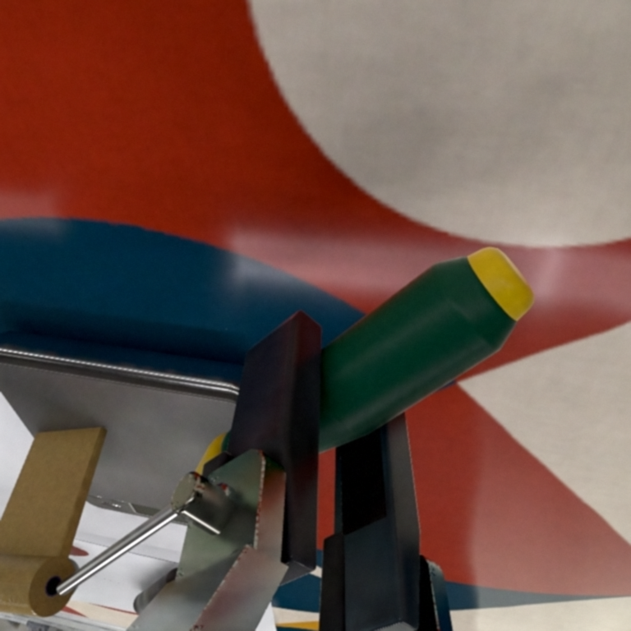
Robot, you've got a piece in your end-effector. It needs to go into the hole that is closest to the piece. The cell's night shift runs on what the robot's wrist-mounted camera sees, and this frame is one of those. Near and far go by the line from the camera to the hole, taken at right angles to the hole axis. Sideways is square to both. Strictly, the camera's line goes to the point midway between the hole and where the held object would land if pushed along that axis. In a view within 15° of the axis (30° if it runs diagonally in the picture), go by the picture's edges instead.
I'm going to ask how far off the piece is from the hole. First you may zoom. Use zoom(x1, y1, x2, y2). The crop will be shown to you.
zoom(10, 511, 130, 631)
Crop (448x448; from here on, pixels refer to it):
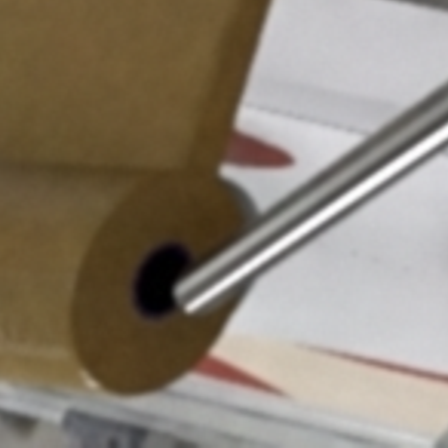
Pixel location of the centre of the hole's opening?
(163, 280)
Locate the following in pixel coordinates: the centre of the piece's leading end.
(194, 291)
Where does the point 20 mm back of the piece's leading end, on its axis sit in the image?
(319, 204)
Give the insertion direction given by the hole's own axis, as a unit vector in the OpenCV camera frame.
[-0.89, 0.15, 0.42]
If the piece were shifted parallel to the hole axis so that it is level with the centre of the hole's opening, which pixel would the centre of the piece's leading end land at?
(146, 287)
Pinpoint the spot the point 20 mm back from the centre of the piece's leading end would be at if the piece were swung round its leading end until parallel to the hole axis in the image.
(359, 307)
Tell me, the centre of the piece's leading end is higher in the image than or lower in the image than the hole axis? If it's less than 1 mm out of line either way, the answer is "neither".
neither
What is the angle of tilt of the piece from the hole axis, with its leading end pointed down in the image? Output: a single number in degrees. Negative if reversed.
21
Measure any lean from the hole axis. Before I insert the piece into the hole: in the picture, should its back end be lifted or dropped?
Dropped
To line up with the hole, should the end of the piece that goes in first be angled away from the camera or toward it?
toward
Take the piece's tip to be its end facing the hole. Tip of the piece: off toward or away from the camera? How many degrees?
Away, 16°
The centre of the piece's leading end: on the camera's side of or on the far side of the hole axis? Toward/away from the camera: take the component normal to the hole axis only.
Camera's side
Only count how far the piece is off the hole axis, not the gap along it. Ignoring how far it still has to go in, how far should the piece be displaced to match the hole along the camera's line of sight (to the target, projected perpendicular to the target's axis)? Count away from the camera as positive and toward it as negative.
+2 mm
